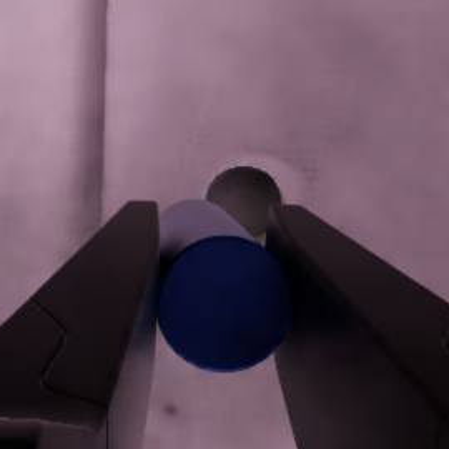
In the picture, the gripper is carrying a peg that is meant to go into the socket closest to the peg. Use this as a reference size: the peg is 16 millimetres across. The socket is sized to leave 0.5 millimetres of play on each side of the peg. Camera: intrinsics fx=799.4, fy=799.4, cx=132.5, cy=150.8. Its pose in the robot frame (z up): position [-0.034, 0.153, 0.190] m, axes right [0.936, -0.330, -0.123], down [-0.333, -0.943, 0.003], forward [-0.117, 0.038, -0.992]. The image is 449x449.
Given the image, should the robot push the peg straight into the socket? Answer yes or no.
No. Swing the peg's tail end 7 degrees left, pivoting on its leading end. Move the peg 9.3 mm right and 4.7 mm up in the image. Then slide it straight in.

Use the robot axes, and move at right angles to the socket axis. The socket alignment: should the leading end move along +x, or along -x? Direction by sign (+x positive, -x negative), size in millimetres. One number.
10.3

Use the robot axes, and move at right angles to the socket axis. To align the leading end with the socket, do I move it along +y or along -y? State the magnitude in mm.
+y, 1.3 mm

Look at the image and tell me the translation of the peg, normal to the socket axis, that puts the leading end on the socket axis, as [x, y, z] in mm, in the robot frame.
[10.3, 1.3, 0.0]

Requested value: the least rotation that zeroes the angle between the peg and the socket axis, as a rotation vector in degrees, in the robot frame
[-3, -6, 0]
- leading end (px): (193, 243)
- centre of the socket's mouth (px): (244, 206)
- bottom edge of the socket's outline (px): (244, 247)
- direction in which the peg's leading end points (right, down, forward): [0.00, -0.03, 1.00]
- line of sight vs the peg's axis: 9 degrees

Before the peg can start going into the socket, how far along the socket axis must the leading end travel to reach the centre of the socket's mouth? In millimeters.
Hard to tell when looking along the axis: probably 16 to 34 mm. A side view would settle it.
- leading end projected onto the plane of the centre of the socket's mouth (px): (200, 227)
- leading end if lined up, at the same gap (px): (246, 217)
